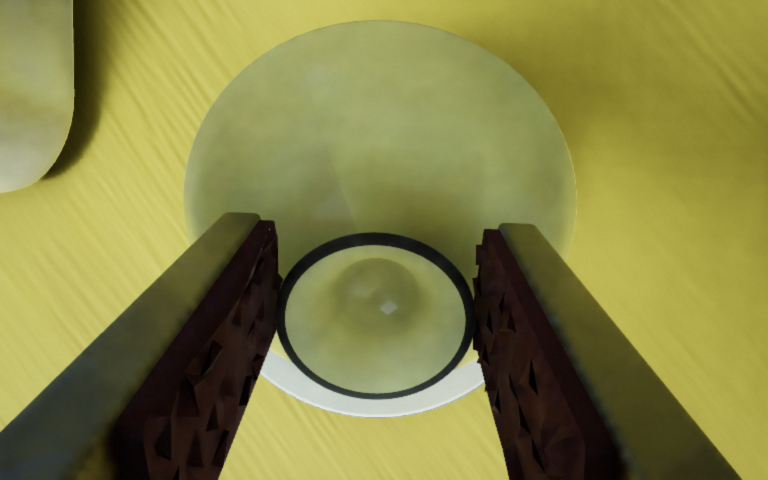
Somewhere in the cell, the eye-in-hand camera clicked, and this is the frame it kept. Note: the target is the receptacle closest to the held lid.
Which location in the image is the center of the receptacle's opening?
(368, 233)
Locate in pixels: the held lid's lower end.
(379, 229)
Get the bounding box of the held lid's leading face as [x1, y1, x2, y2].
[186, 19, 573, 377]
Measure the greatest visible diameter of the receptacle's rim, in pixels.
354
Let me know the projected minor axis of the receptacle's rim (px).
345
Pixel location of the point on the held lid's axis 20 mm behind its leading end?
(377, 283)
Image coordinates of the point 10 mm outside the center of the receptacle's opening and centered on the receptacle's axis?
(361, 232)
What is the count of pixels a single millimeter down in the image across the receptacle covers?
4.1
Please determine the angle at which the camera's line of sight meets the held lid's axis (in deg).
25
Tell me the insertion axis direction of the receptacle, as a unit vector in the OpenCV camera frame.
[0.14, 0.00, 0.99]
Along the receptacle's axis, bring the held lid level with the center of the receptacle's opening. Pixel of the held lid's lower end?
(393, 231)
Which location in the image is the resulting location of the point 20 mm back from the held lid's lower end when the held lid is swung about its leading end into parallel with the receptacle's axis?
(360, 226)
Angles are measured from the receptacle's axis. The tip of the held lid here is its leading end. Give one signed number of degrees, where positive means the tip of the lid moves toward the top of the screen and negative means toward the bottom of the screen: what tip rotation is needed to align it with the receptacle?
-27
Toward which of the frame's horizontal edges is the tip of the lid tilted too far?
Toward the top edge
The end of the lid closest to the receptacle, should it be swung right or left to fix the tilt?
It should be swung right.
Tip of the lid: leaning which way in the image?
Left
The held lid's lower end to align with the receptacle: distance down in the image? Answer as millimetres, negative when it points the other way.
0.3
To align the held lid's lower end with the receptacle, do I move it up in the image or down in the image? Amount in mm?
0.3 mm down
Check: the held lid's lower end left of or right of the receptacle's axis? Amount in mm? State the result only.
6.1 mm right
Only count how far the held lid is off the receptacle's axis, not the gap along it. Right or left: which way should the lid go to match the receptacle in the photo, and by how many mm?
Left, 6.1 mm
